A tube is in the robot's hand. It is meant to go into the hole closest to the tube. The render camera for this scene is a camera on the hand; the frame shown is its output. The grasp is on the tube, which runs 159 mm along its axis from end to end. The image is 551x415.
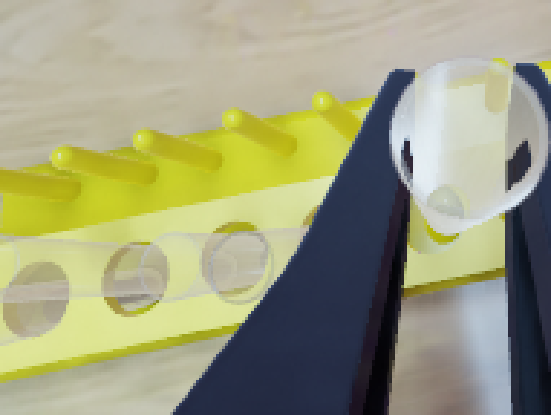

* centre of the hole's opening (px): [430, 216]
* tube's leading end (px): [447, 210]
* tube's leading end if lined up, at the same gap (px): [424, 213]
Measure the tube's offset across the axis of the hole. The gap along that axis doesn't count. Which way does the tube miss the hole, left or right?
right
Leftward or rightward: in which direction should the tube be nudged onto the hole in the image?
Leftward
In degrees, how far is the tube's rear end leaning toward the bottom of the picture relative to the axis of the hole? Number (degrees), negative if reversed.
+0.4
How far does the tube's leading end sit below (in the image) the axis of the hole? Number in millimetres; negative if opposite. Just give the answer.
-0.8
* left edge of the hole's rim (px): [396, 216]
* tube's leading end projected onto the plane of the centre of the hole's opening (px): [451, 214]
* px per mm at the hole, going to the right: 3.1
